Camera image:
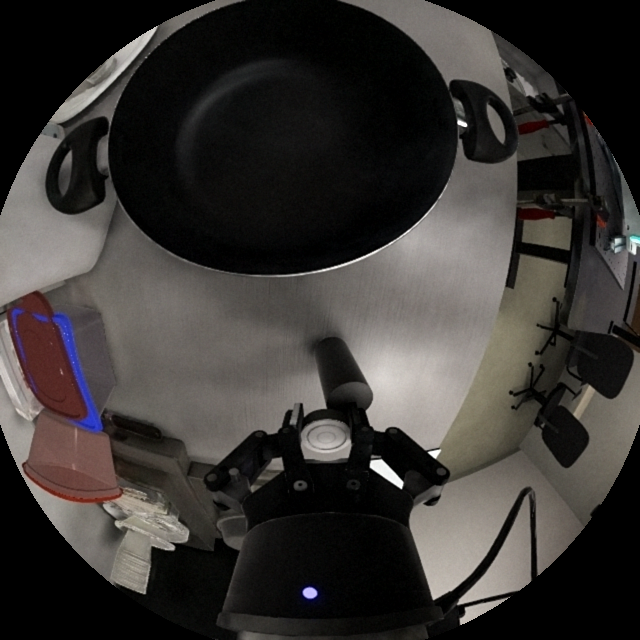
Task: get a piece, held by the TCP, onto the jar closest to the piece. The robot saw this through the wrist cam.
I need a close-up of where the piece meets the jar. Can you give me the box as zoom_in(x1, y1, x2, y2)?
zoom_in(250, 320, 410, 480)
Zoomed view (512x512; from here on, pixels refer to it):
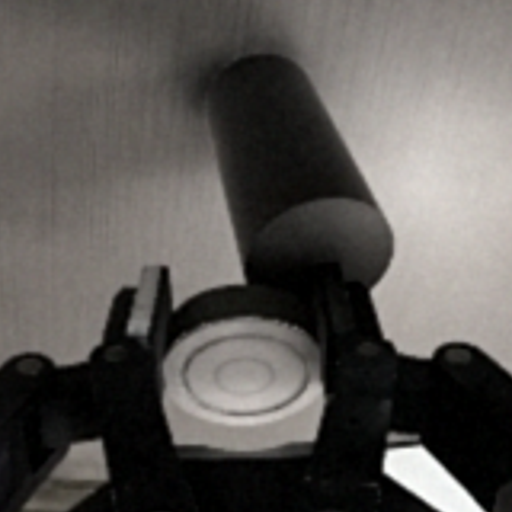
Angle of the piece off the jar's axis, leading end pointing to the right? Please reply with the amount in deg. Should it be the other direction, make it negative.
7
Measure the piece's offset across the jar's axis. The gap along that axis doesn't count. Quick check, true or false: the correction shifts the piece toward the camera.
True
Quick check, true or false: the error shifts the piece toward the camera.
False
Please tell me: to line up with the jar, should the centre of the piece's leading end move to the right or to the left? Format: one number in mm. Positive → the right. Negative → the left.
24.9
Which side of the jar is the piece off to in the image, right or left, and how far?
Left, 24.9 mm
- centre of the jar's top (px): [321, 261]
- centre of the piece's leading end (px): [243, 340]
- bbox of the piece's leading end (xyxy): [163, 283, 321, 388]
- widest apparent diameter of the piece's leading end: 158 px
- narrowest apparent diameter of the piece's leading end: 105 px
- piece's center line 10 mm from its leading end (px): [244, 368]
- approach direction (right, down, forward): [-0.13, -0.35, 0.93]
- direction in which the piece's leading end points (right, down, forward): [-0.01, -0.36, 0.93]
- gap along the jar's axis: 9.9 mm
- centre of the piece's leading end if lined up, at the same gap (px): [330, 286]
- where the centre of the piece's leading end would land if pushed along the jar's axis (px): [237, 314]
